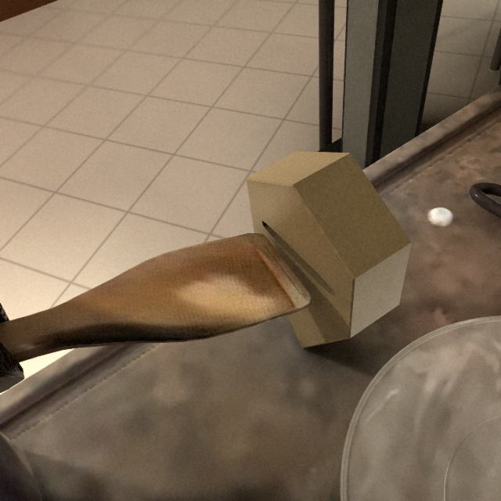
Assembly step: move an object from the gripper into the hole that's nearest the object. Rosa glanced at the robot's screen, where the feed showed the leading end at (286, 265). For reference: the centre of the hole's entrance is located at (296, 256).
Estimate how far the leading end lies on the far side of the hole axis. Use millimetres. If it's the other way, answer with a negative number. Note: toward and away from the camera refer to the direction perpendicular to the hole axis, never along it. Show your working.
Leading end at (286, 265), hole at (296, 256)
Gap along the axis ≈ 6.9 mm
Pushed straight in, it lands at (296, 259)
Its miss has a component of 0.8 px away from the camera
Scale that way ≈ 0.67 px/mm
Offset = 0.8 / 0.67 = 1.2 mm
Answer: 1.2

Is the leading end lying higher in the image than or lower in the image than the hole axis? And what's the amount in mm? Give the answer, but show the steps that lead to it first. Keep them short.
Leading end at (286, 265), hole at (296, 256)
Gap along the axis ≈ 6.9 mm
Pushed straight in, it lands at (296, 259)
Its miss has a component of 2.5 px down in the image
Scale that way ≈ 1.85 px/mm
Offset = 2.5 / 1.85 = 1.4 mm
Answer: lower, 1.4 mm

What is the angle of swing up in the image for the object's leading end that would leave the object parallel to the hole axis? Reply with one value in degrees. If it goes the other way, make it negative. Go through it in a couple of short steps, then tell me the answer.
Leading end at (286, 265)
50 mm back along its center line: (200, 289)
If it were straight, that would be at (207, 313)
The difference has a component of 23.3 px up in the image
At about 1.99 px/mm, that's 23.3 / 1.99 = 11.7 mm
Its rear end leans asin(11.7 / 50) = 14° that way, so its leading end points down in the image
Answer: 14

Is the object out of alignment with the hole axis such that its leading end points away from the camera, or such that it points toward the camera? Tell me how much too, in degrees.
away, 9°

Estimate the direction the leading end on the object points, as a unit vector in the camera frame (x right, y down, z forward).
[0.88, -0.23, 0.42]

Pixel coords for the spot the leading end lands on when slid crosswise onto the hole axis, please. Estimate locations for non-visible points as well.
(285, 262)
